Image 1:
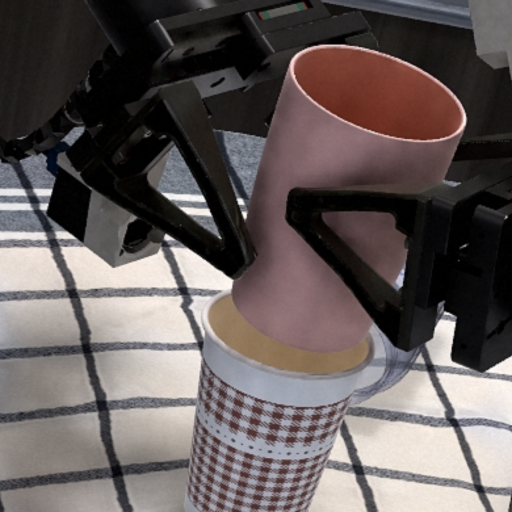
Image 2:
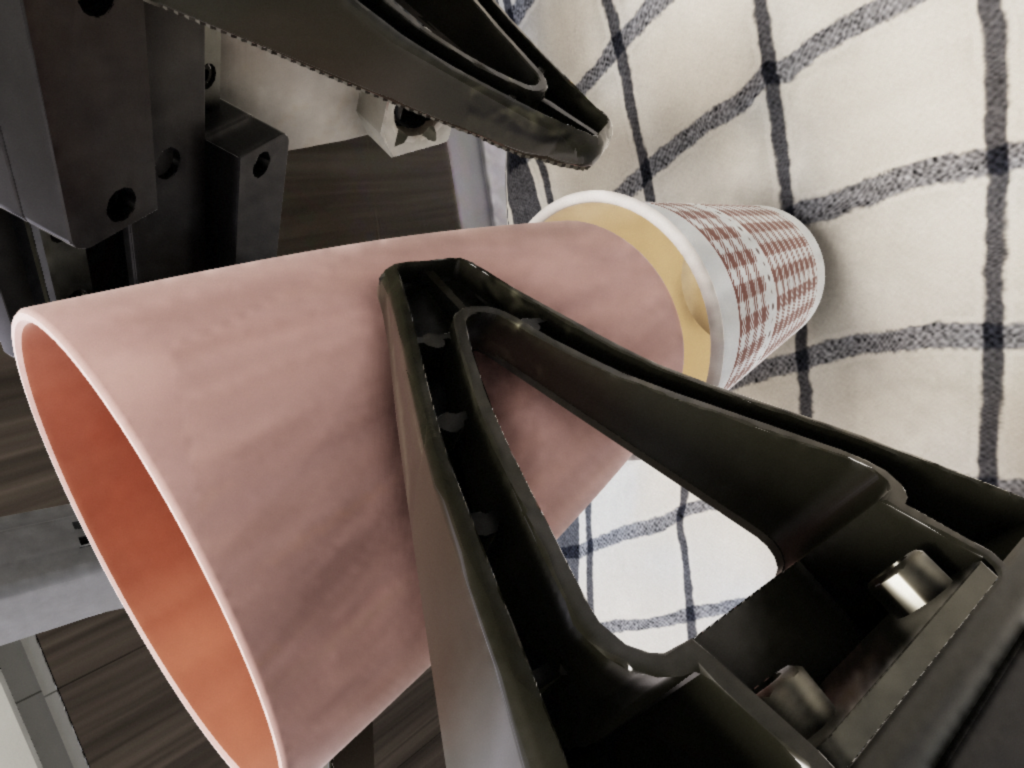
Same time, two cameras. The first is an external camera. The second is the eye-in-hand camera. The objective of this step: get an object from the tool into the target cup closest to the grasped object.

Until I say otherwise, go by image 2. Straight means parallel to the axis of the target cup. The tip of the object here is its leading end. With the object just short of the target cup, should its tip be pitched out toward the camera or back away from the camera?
Out toward the camera
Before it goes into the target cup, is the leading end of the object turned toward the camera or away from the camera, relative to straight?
away
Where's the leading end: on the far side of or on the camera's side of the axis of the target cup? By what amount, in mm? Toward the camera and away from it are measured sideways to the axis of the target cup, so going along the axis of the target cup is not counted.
camera's side, 2.7 mm
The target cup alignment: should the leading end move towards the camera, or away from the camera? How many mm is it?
away, 2.7 mm
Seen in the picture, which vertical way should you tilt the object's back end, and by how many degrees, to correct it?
Up, 5.3°
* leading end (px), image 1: (298, 312)
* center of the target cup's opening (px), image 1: (289, 329)
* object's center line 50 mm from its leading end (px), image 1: (335, 212)
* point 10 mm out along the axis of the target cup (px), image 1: (294, 308)
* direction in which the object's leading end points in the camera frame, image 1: [-0.30, 0.81, 0.50]
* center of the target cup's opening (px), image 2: (592, 333)
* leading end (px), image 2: (580, 335)
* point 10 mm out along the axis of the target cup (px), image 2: (568, 342)
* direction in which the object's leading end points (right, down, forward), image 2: [0.65, -0.35, 0.67]
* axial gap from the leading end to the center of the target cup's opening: 7.5 mm
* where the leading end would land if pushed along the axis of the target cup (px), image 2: (599, 329)
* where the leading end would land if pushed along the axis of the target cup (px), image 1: (294, 328)
